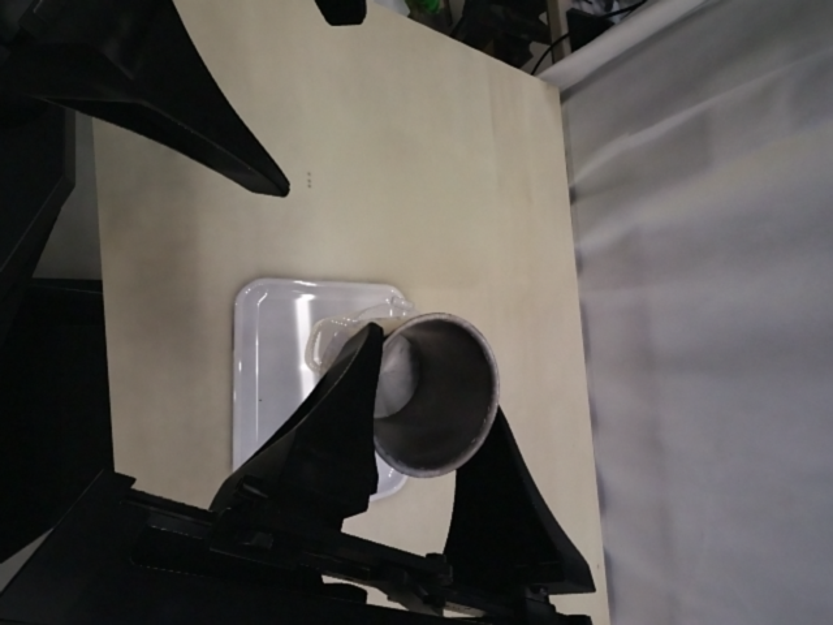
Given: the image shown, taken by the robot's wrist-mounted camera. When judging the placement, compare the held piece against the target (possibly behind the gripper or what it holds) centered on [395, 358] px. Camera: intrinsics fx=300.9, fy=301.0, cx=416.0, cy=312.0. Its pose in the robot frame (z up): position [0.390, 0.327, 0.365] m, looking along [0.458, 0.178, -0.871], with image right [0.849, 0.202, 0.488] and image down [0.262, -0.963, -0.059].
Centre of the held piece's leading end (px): (373, 370)
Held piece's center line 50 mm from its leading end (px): (408, 382)
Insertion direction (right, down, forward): [-0.49, 0.06, 0.87]
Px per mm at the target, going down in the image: 1.4
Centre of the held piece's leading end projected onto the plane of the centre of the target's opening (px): (371, 370)

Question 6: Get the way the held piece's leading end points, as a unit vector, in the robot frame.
[0.00, 0.01, -1.00]

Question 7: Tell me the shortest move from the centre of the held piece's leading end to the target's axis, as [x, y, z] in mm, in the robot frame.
[15.5, 11.2, 0.0]

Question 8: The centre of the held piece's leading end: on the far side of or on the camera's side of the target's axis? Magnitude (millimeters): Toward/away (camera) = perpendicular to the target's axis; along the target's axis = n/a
Camera's side, 15.2 mm

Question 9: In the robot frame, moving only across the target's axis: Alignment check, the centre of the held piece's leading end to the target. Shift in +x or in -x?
+x

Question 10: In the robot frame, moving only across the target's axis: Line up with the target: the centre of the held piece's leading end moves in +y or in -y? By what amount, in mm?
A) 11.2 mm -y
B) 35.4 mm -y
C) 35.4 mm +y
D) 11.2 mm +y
D
